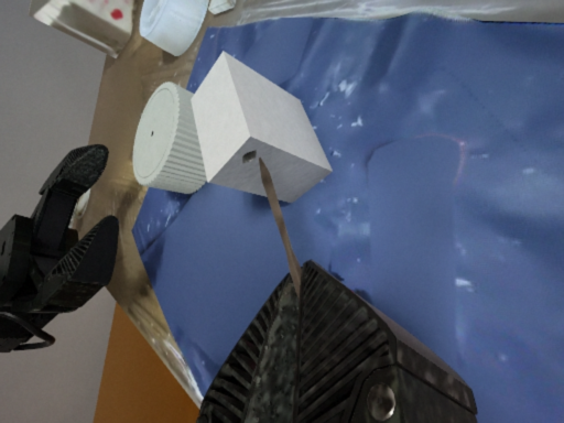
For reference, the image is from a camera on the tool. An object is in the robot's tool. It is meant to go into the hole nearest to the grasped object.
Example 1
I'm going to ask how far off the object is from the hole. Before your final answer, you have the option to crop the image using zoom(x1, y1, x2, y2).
zoom(210, 100, 330, 220)
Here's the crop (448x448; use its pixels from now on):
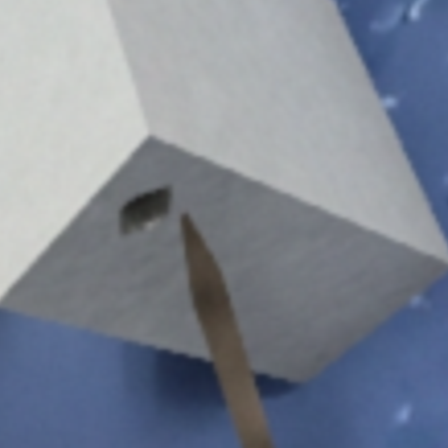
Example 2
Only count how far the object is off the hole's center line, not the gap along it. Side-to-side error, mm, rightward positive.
4.0 mm
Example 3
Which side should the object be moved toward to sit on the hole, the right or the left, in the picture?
left
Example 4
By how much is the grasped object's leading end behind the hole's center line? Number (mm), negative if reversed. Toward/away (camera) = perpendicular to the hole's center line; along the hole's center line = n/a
-2.7
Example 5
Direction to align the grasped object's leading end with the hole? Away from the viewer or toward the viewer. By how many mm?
2.7 mm away
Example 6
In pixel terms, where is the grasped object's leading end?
(183, 215)
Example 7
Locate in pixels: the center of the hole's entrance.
(145, 211)
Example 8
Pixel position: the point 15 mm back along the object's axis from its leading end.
(218, 321)
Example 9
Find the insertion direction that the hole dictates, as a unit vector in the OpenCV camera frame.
[-0.28, -0.84, 0.46]
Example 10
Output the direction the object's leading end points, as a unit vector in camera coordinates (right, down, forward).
[-0.28, -0.84, 0.47]
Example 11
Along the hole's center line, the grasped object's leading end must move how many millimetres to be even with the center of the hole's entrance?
4.4 mm
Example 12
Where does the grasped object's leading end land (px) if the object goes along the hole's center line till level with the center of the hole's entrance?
(174, 186)
